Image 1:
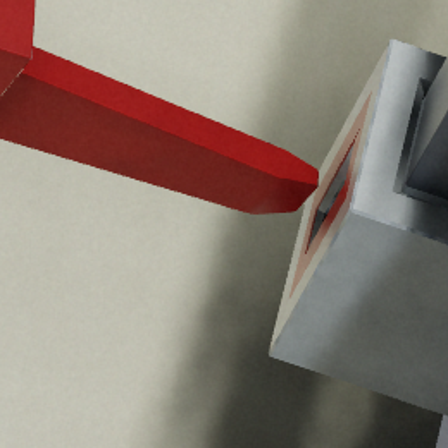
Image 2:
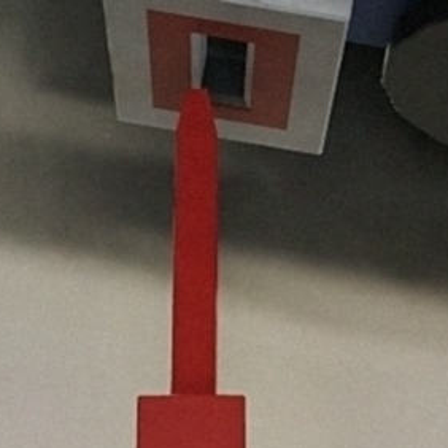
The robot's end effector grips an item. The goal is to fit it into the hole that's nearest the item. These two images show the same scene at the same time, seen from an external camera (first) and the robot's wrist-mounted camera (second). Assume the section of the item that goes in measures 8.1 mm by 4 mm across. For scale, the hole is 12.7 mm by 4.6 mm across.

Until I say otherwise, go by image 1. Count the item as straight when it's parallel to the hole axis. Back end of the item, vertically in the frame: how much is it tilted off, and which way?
2°, down
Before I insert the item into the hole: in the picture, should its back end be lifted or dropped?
Lifted
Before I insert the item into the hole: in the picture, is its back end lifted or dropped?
Dropped
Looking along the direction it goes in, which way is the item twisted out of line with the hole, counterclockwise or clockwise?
It's twisted 3° counterclockwise out of line.
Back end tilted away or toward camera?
toward
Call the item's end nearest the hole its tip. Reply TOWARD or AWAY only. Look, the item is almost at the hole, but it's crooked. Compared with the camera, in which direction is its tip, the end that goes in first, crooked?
AWAY
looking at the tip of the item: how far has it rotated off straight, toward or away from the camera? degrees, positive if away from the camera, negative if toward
+15°
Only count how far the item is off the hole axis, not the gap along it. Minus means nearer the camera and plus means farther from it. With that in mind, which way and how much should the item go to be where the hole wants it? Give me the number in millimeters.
-4 mm
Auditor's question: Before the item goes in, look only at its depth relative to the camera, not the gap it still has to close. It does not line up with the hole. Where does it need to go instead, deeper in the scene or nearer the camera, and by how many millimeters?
Nearer the camera, 4 mm
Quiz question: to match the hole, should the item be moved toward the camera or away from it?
Toward it
